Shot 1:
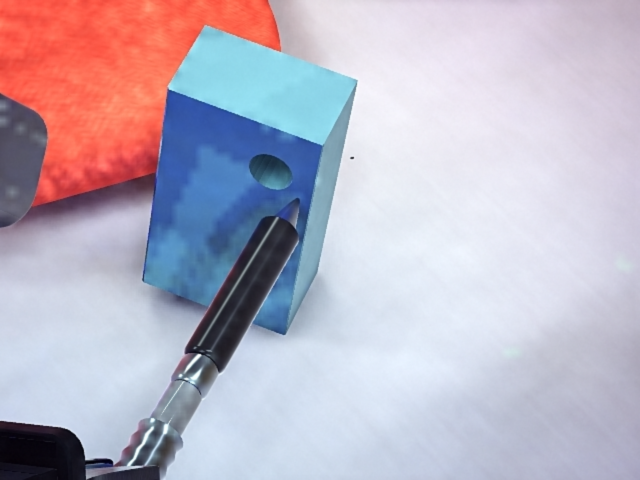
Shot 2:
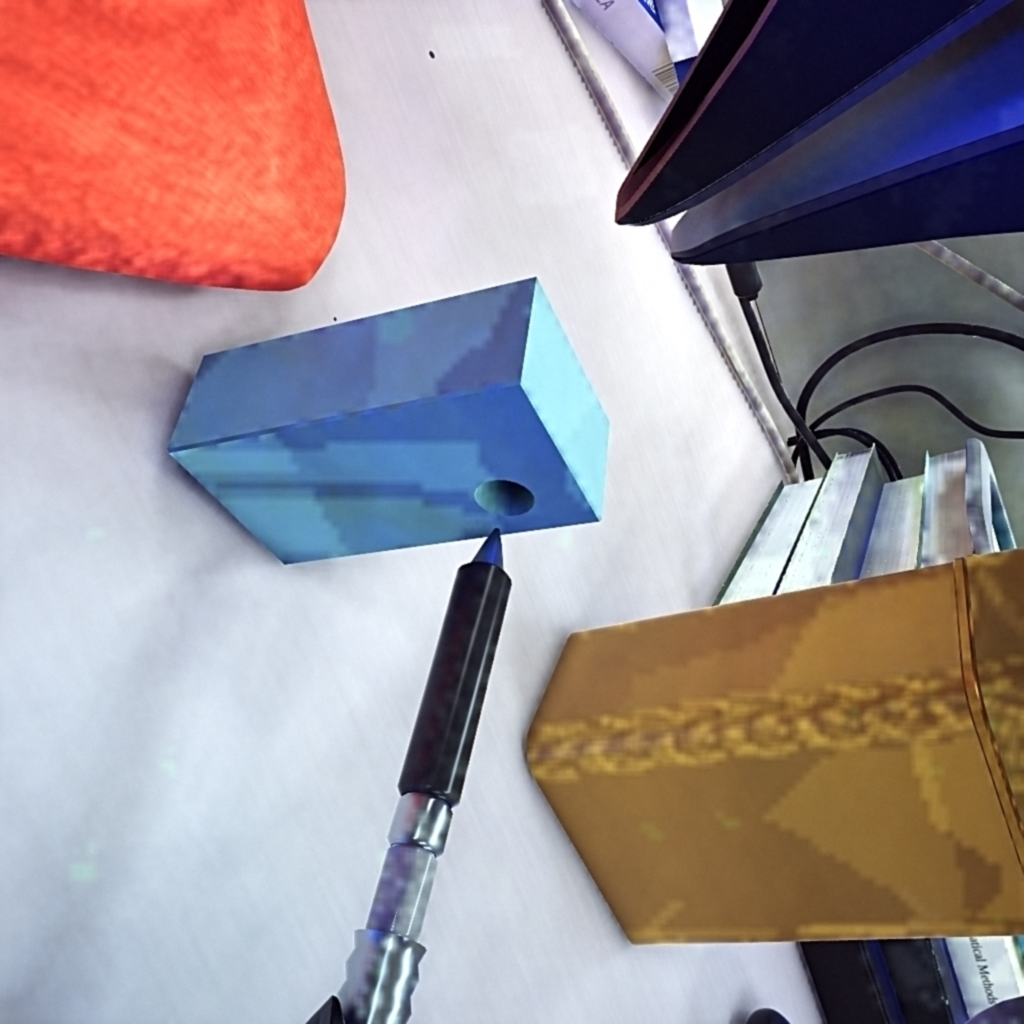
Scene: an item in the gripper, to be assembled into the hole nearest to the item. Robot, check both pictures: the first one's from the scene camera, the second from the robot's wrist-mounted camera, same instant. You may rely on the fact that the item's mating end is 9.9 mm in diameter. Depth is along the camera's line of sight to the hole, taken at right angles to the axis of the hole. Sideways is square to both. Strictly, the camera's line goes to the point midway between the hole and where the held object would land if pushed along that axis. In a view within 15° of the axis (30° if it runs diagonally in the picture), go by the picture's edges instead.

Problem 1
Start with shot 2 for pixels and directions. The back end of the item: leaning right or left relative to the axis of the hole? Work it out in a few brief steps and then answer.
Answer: Leading end at [496, 529]
50 mm back along its center line: [429, 789]
If it were straight, that would be at [456, 795]
The difference has a component of 27.8 px left
At about 6.47 px/mm, that's 27.8 / 6.47 = 4.3 mm
Its back end leans asin(4.3 / 50) = 5° that way, so its leading end points right
So: left
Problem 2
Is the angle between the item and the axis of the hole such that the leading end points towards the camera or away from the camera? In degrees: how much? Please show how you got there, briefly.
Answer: Leading end at [496, 529]
50 mm back along its center line: [429, 789]
If it were straight, that would be at [456, 795]
The difference has a component of 0.7 px towards the camera
At about 2.19 px/mm, that's 0.7 / 2.19 = 0.3 mm
Its back end leans asin(0.3 / 50) = 0° that way
So: 0°
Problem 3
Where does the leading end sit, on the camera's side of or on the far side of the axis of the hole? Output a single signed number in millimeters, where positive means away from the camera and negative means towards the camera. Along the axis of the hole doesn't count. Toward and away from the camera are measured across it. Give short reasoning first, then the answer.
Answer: Shot 2: leading end at [496, 529], hole at [504, 498]
Shot 1: leading end at [297, 199], hole at [270, 171]
Let g be the gap along the axis, d the offset away from shot 2's camera, and s the offset to the right in shot 2
s ≈ -0.5 mm
In shot 2 it looks 5.8 mm out along the axis: 0.82 g + 0.58 d = 5.8
In shot 1 it looks 8.5 mm across the axis (right is positive): 0.96 d + 0.27 s = 8.5
Solving: g = 0.7 mm, d = 9.0 mm
So: 9.0
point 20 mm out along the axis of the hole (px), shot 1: [238, 230]
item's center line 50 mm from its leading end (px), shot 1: [205, 357]
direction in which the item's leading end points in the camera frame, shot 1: [0.40, -0.70, 0.60]
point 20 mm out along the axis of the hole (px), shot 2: [489, 596]
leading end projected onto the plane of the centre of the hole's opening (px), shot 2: [497, 525]
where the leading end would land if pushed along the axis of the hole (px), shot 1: [299, 197]
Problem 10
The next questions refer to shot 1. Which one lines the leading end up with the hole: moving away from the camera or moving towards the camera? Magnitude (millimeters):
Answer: towards, 3.0 mm
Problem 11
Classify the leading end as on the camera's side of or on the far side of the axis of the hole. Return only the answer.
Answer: far side
